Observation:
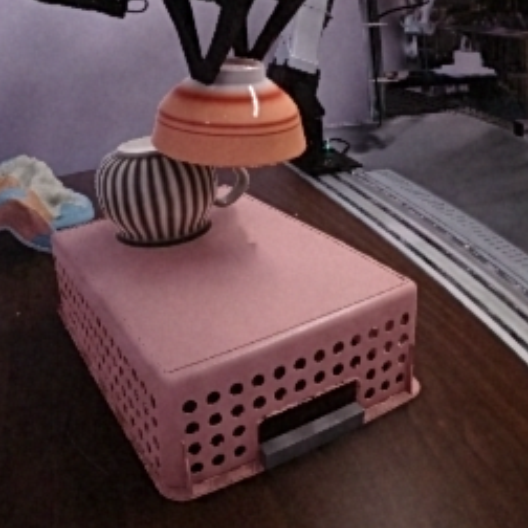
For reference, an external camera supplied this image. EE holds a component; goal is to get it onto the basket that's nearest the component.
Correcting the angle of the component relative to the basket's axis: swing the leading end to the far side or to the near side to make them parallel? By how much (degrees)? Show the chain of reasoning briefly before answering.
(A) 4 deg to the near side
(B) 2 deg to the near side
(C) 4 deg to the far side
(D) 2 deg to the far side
If it were straight, the component would be seen about 76° from end-on
It's seen about 72° from end-on
Its back end leans 76 - 72 = 4° to the near side, so its leading end points to the far side
Answer: A
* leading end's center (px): (228, 140)
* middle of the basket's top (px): (206, 250)
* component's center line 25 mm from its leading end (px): (228, 108)
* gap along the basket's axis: 80.3 mm
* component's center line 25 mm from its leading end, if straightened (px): (224, 107)
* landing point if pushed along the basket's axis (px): (238, 240)
